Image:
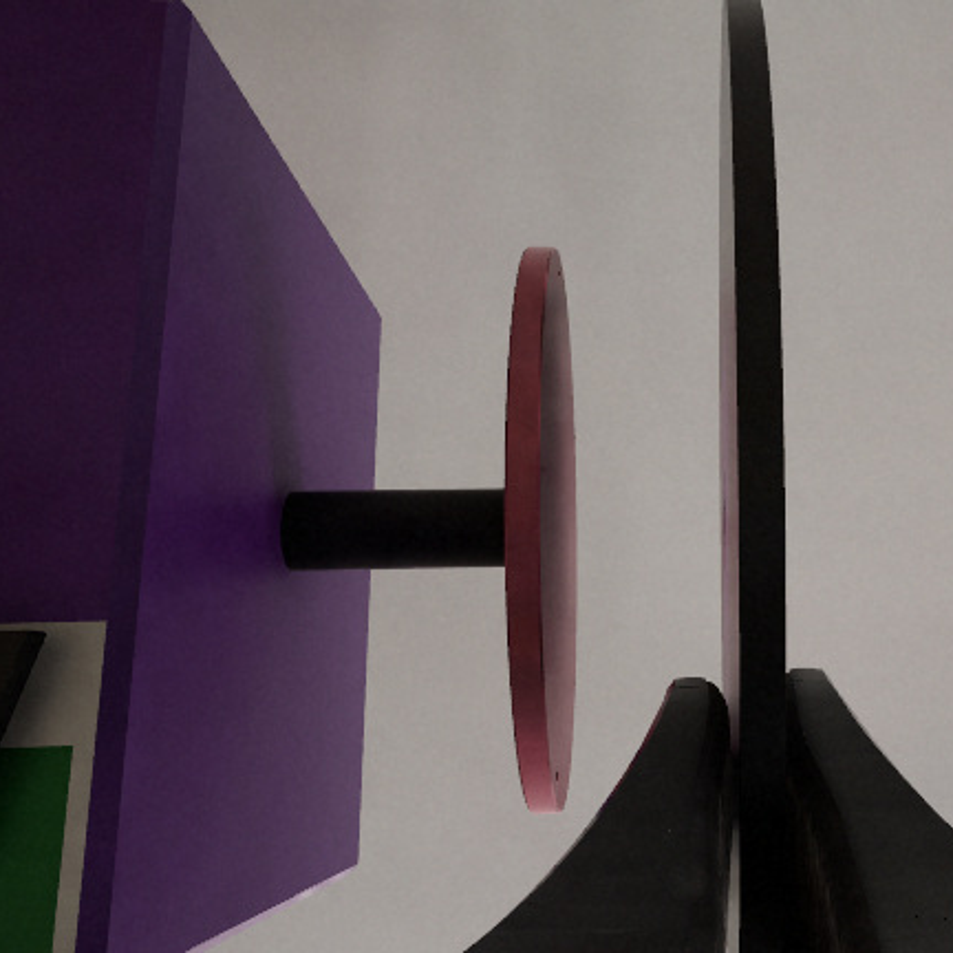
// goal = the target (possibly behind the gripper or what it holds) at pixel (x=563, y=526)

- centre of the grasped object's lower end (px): (725,519)
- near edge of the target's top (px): (539,527)
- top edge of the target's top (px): (560,254)
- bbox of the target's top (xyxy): [539, 249, 577, 814]
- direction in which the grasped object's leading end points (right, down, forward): [-1.00, 0.01, -0.02]
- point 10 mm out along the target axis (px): (628,525)
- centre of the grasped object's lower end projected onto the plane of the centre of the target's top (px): (562,522)
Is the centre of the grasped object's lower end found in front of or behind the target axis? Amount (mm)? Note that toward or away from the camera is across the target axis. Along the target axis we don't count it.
Can't tell exactly from this view: probably between 5.0 mm in front and 18.0 mm behind. I'd look again from closer, or from another side.
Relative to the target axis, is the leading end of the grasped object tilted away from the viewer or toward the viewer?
away
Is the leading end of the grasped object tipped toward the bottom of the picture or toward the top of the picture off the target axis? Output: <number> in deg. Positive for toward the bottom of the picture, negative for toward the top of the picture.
0
